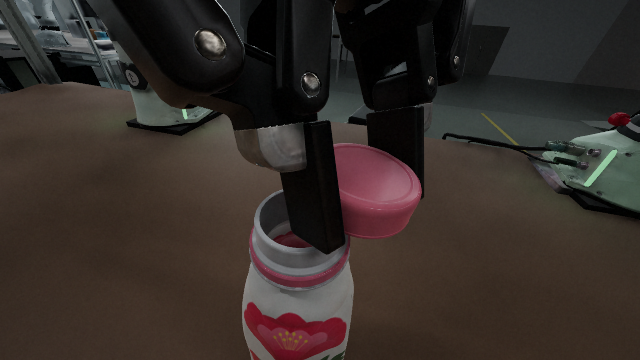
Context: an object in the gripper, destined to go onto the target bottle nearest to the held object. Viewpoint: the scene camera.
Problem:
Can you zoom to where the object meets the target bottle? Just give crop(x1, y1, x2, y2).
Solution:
crop(160, 0, 500, 340)
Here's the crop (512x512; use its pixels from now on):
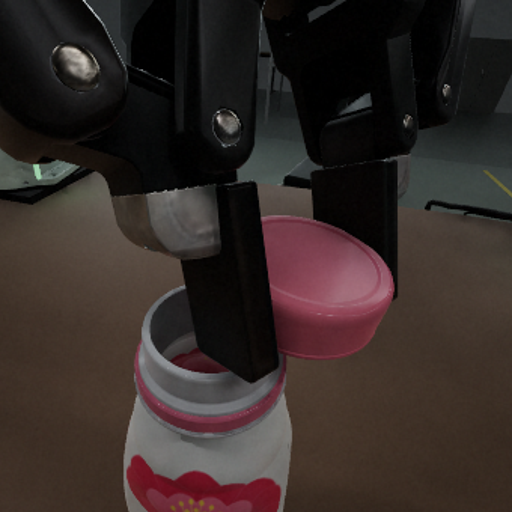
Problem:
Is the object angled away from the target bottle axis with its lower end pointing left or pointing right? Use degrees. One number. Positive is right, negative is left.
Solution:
-6
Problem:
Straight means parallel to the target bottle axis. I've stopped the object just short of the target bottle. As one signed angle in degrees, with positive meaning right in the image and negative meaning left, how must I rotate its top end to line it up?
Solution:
-6°
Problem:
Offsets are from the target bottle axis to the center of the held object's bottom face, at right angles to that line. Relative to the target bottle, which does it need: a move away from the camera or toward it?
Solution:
toward
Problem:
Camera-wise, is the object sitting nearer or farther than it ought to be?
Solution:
farther
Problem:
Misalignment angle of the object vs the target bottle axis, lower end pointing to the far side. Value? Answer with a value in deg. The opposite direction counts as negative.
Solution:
1
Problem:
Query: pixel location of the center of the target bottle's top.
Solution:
(212, 321)
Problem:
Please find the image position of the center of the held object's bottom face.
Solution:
(296, 294)
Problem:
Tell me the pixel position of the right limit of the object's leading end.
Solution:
(374, 309)
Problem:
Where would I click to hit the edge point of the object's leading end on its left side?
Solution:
(217, 279)
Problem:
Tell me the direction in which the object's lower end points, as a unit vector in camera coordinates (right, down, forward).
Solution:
[-0.15, 0.78, 0.60]
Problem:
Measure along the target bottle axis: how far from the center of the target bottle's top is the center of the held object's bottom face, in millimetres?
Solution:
6.5 mm
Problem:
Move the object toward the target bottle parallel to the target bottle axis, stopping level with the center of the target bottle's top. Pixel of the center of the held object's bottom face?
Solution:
(292, 313)
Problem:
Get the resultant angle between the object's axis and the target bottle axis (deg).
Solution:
6°
